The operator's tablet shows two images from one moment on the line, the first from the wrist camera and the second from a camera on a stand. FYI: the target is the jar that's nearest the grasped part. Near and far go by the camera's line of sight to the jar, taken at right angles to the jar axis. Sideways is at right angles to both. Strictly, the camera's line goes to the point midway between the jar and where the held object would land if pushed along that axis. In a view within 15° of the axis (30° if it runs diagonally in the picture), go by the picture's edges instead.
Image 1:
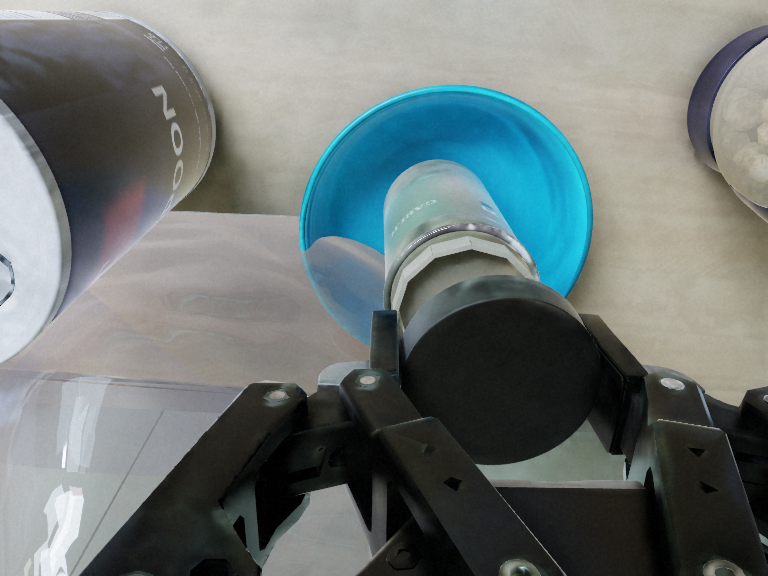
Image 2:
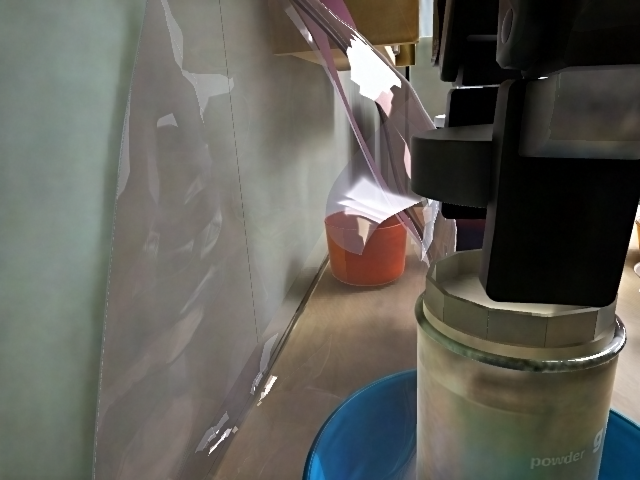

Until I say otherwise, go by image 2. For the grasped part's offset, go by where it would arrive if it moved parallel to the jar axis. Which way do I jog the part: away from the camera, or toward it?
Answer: away
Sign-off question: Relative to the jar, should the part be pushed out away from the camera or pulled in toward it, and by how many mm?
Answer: Out away from the camera, 4 mm
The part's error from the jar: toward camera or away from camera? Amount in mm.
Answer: Toward camera, 4 mm.
